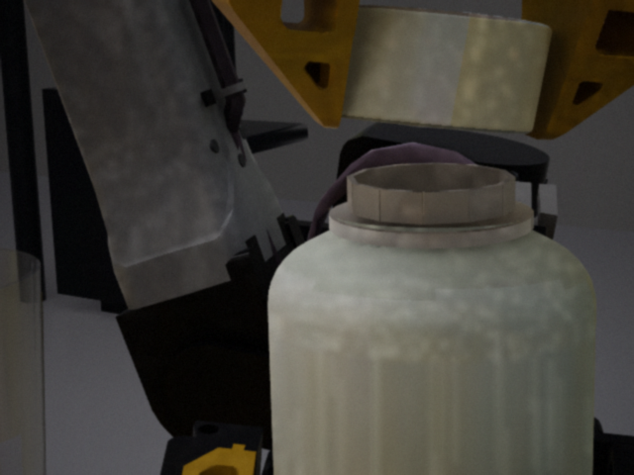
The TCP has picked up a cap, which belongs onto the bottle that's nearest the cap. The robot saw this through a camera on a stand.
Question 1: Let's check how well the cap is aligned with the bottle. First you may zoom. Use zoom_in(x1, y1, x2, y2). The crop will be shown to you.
zoom_in(280, 0, 600, 320)
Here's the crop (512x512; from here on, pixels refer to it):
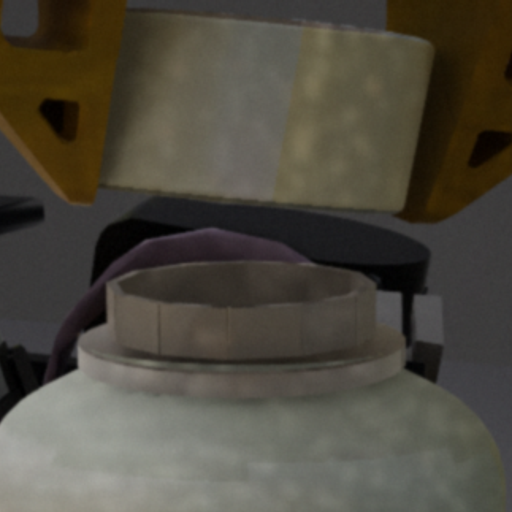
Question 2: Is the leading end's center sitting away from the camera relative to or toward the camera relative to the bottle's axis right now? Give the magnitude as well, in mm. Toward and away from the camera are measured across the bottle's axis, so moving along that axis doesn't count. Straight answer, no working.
away, 0.3 mm
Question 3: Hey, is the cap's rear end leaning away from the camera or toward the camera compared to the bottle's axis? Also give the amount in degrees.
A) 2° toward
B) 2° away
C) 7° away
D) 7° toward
C
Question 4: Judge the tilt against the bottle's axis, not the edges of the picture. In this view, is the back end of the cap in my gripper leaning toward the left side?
No
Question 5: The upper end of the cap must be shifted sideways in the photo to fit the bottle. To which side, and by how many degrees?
Left, 7°
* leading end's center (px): (237, 201)
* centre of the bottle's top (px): (237, 282)
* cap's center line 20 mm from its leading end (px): (255, 51)
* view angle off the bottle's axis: 80°
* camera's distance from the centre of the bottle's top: 26.5 cm
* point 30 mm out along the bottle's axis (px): (236, 58)
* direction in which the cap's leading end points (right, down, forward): [-0.11, 0.99, 0.12]
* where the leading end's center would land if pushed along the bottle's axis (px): (238, 282)
